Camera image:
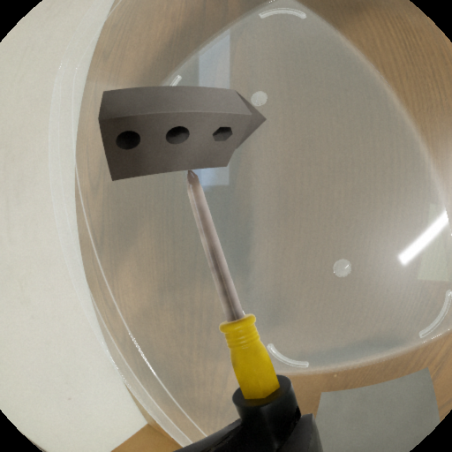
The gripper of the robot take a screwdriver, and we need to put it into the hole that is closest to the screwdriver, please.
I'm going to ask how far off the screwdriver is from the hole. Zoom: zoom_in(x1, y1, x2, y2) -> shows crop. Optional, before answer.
zoom_in(90, 80, 280, 270)
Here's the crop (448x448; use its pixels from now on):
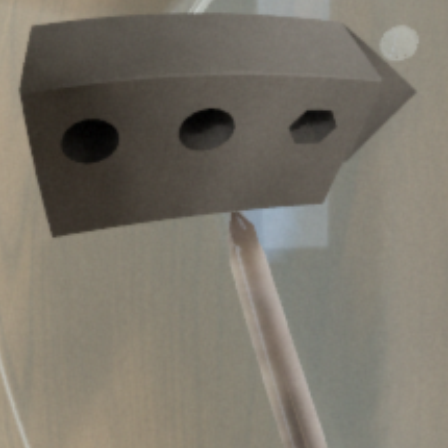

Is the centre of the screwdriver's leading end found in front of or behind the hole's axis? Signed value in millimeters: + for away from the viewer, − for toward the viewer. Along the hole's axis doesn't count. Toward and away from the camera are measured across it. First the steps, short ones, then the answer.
Leading end at (234, 213), hole at (206, 130)
Gap along the axis ≈ 16.7 mm
Pushed straight in, it lands at (211, 136)
Its miss has a component of 6.8 px away from the viewer
Scale that way ≈ 4.38 px/mm
Offset = 6.8 / 4.38 = 1.6 mm
Final answer: 1.6

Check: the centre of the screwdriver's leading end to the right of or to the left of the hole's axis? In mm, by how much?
0.4 mm right

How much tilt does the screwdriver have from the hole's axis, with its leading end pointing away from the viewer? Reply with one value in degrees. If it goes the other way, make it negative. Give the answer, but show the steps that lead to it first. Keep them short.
Leading end at (234, 213)
30 mm back along its center line: (295, 416)
If it were straight, that would be at (298, 414)
The difference has a component of 0.4 px away from the viewer
At about 1.61 px/mm, that's 0.4 / 1.61 = 0.2 mm
Its tail end leans asin(0.2 / 30) = 0° that way
Final answer: 0

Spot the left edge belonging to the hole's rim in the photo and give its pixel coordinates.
(179, 139)

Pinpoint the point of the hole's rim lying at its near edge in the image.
(201, 110)

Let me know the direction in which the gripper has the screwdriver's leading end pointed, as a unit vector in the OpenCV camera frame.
[-0.31, -0.90, 0.31]

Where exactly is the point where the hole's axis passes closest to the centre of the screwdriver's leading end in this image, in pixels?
(229, 208)
